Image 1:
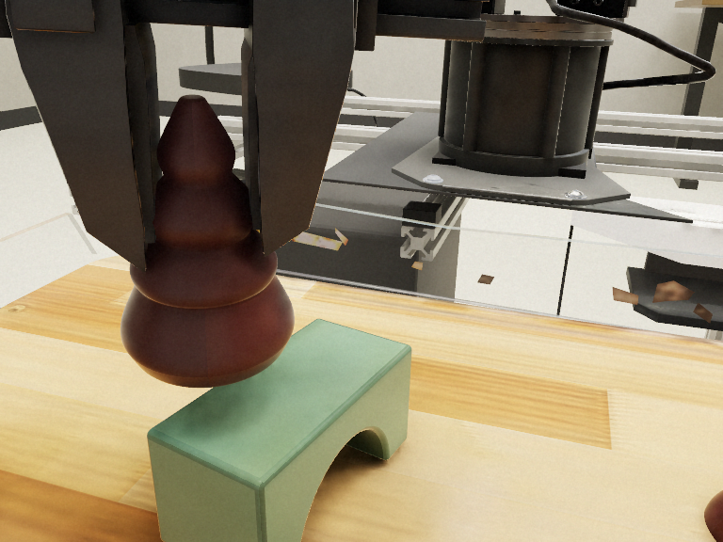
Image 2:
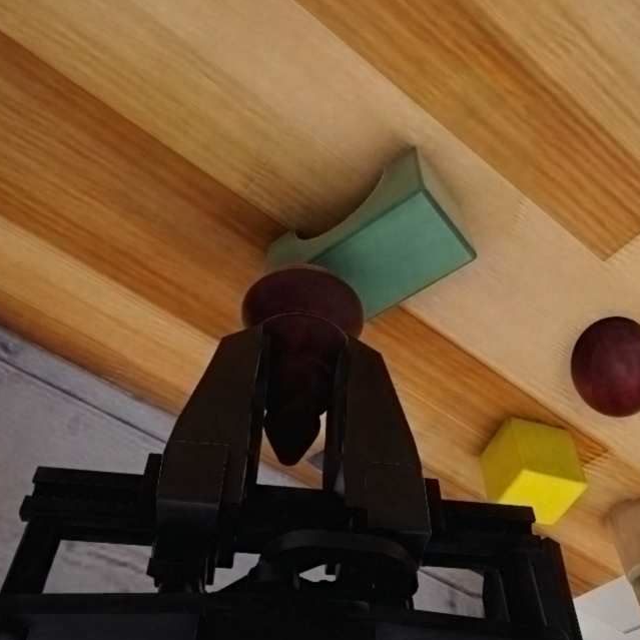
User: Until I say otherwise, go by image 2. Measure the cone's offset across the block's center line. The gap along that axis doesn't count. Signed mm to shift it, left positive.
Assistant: -17.6 mm
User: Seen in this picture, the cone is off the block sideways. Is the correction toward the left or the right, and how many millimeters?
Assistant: Toward the right, 17.6 mm
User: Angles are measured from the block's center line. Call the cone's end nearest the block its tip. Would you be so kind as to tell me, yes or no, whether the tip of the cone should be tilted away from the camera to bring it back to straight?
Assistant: Yes
